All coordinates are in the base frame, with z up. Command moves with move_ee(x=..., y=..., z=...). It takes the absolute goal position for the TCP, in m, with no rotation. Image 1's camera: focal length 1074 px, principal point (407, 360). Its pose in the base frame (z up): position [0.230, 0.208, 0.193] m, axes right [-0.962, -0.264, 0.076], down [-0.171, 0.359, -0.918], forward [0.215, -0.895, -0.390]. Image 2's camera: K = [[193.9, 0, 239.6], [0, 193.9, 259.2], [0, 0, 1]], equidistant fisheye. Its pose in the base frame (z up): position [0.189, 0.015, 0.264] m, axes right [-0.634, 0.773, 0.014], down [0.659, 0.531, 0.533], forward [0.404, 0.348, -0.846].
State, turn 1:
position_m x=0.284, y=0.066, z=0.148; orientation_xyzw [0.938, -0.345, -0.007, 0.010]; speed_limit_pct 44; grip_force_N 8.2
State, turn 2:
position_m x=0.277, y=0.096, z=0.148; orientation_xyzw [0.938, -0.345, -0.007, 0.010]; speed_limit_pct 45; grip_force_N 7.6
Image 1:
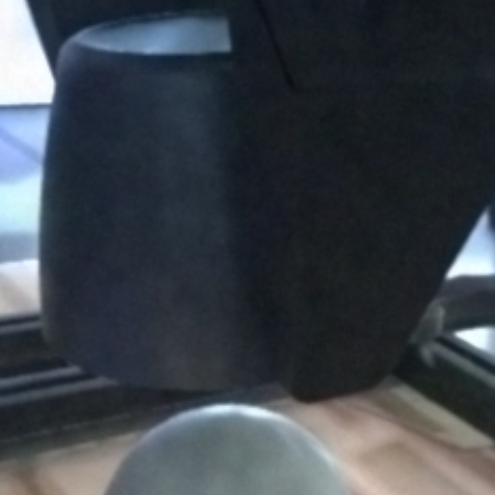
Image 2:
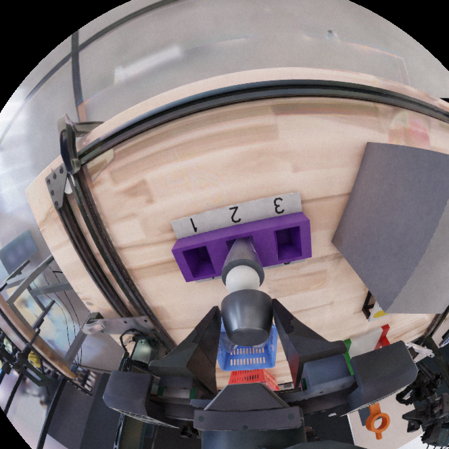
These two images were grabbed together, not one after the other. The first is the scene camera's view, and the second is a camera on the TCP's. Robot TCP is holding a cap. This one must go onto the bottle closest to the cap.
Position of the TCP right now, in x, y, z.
x=0.277, y=0.096, z=0.148
